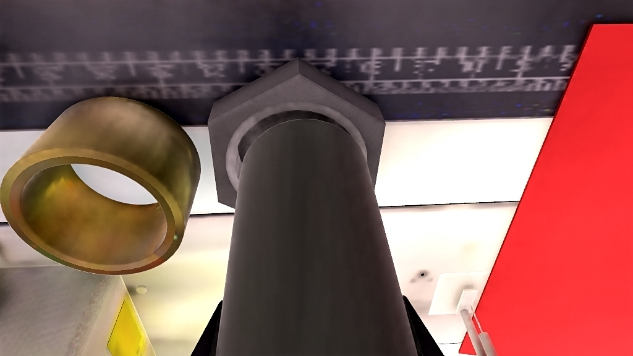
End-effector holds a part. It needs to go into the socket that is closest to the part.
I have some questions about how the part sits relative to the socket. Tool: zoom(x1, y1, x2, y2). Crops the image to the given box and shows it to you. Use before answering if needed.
zoom(130, 6, 480, 356)
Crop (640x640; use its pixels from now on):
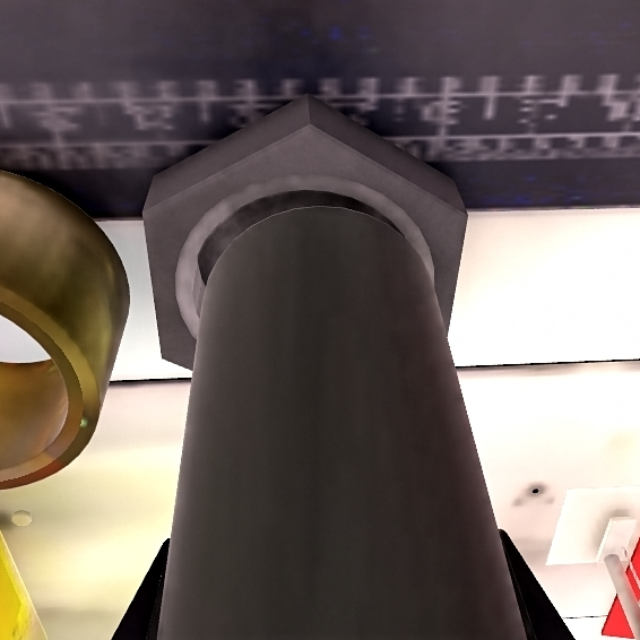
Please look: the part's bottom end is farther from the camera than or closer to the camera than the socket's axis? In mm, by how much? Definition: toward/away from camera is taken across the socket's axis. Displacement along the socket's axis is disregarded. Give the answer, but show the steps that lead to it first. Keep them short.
Leading end at (319, 309), socket at (306, 292)
Gap along the axis ≈ 7.2 mm
Pushed straight in, it lands at (318, 293)
Its miss has a component of 2.2 px farther from the camera
Scale that way ≈ 2.96 px/mm
Offset = 2.2 / 2.96 = 0.7 mm
So: 0.7 mm farther
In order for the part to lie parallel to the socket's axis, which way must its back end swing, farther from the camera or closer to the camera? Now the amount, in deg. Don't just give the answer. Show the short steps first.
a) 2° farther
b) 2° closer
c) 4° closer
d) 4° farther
If it were straight, the part would be seen about 36° from end-on
It's seen about 32° from end-on
Its back end leans 36 - 32 = 4° closer to the camera, so its leading end points farther from the camera
So: d
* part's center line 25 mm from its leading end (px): (323, 363)
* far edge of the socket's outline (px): (311, 377)
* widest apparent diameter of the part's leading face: 228 px
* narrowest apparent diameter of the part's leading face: 193 px
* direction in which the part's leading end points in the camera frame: [-0.06, -0.53, 0.85]
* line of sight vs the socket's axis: 35°
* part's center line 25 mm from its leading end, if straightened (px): (323, 370)
